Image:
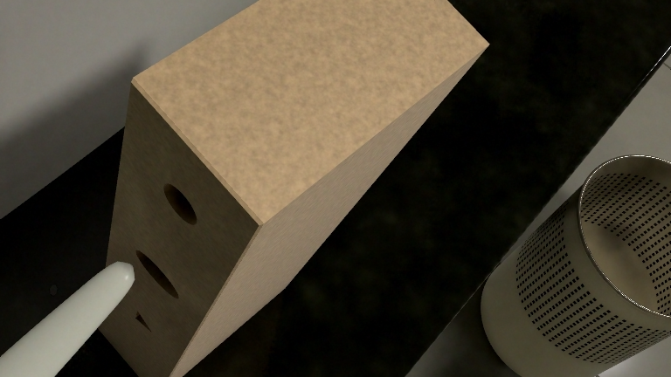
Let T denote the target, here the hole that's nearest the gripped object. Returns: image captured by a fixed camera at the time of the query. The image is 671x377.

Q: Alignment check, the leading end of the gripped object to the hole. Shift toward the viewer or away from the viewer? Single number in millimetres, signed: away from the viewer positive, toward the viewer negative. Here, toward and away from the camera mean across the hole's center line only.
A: -1

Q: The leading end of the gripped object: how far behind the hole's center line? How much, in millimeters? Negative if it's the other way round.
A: +1

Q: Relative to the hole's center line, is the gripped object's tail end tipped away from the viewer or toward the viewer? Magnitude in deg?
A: 27° away

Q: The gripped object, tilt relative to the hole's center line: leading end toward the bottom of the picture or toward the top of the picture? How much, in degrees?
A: 7° up

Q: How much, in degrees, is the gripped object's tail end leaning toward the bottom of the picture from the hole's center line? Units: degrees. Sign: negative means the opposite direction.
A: +7

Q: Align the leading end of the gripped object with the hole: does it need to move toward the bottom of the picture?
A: yes

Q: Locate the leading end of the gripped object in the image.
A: (131, 265)

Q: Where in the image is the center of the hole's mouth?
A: (157, 274)

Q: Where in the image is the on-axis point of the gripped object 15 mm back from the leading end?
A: (81, 314)

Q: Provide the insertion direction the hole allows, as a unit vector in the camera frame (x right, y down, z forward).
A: [0.68, -0.56, 0.47]

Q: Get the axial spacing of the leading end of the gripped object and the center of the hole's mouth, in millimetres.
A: 3

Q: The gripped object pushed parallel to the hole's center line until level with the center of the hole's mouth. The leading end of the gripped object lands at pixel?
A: (141, 257)
